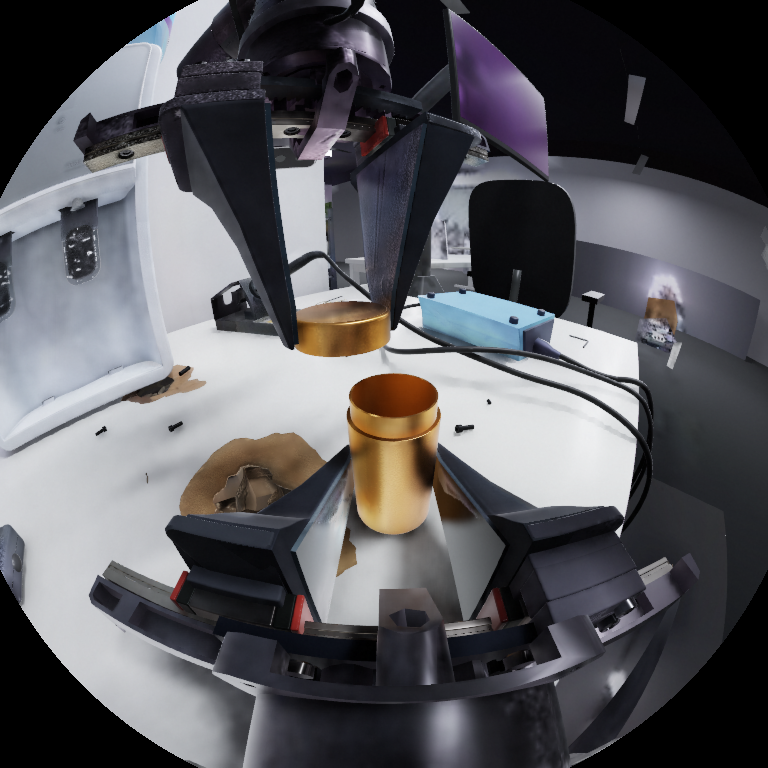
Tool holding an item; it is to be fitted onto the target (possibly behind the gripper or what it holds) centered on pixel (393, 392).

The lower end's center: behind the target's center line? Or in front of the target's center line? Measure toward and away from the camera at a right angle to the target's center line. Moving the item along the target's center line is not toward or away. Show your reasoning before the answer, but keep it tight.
Lower end at x=342, y=339, target at x=393, y=392
Gap along the axis ≈ 16.4 mm
Pushed straight on, it lands at x=345, y=381
Its miss has a component of 14.0 px away from the viewer
Scale that way ≈ 1.36 px/mm
Offset = 14.0 / 1.36 = 10.3 mm
Answer: Behind
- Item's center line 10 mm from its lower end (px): x=340, y=311
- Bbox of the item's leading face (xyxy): [294, 325, 390, 357]
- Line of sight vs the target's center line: 60 degrees
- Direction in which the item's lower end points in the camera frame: [0.02, 0.89, 0.46]
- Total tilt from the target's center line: 1 degree
